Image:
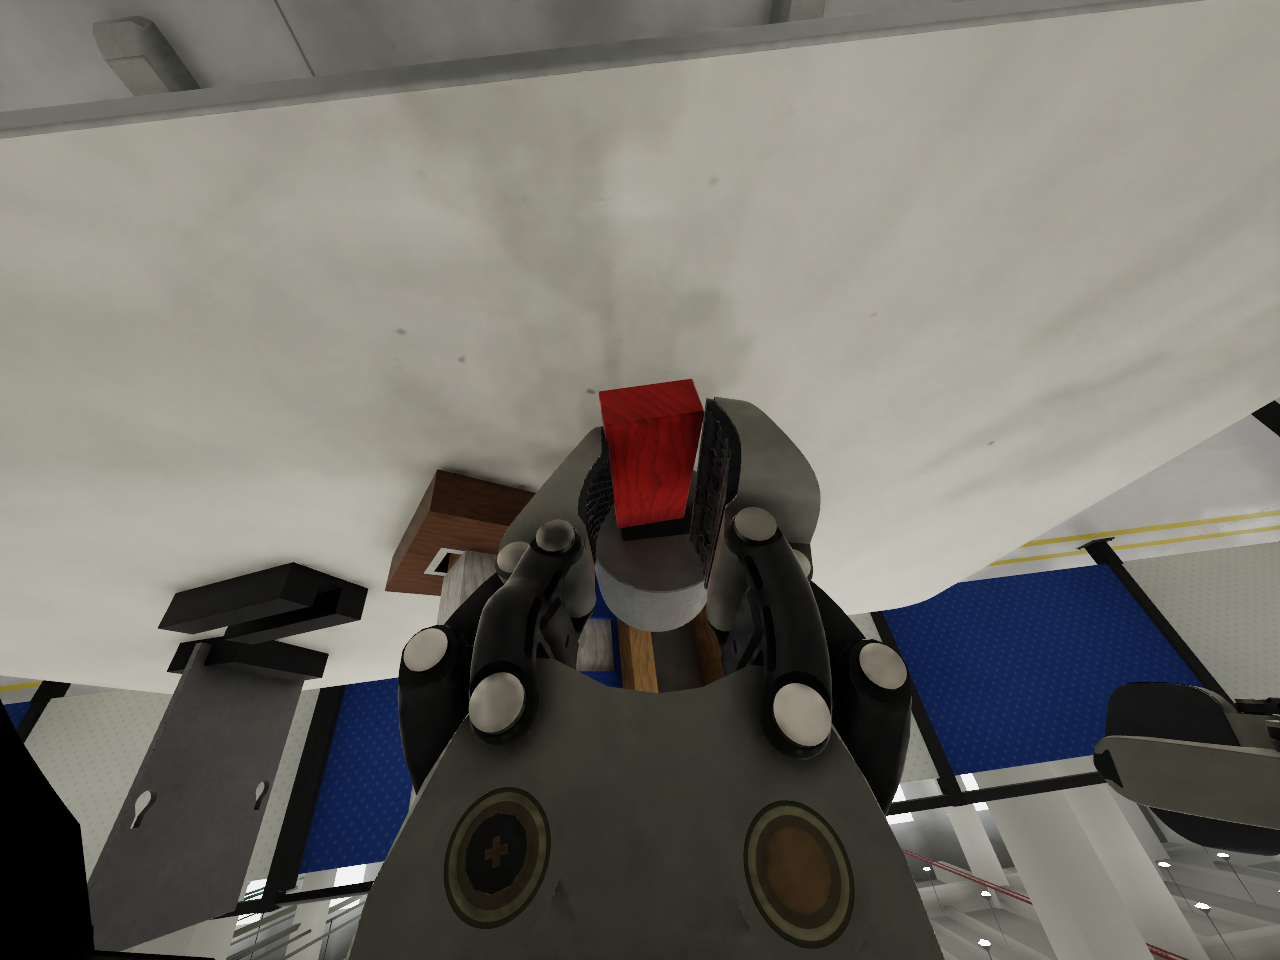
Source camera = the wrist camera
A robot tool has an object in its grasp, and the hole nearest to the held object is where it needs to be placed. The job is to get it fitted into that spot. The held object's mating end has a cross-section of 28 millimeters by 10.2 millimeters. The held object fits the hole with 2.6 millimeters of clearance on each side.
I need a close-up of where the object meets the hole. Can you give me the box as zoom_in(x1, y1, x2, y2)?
zoom_in(550, 350, 770, 570)
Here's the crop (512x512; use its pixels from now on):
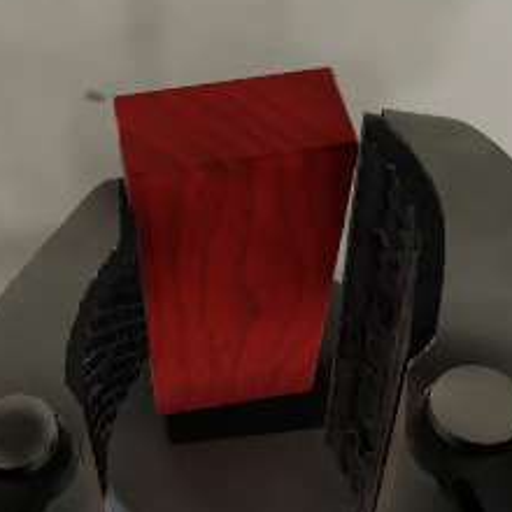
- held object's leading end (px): (233, 392)
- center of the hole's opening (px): (254, 396)
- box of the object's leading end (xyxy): [156, 367, 310, 417]
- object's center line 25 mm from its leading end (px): (233, 315)
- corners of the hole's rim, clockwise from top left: (158, 368), (336, 350), (353, 424), (166, 445)
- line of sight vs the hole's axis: 28.1 degrees
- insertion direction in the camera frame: [0.00, 0.55, 0.83]
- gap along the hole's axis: 2.0 mm
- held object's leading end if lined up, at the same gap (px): (254, 391)
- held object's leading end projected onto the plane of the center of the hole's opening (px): (233, 397)
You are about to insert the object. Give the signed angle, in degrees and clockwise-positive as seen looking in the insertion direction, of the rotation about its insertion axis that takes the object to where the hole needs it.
+3.2°
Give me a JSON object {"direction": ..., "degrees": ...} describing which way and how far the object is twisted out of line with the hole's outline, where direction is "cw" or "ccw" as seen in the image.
{"direction": "ccw", "degrees": 3.2}
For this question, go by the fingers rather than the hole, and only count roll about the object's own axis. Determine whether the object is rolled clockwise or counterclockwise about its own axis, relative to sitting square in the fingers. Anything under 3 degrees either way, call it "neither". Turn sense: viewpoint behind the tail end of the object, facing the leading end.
counterclockwise
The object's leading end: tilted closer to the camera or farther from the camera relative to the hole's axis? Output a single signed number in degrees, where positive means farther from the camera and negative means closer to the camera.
-0.6
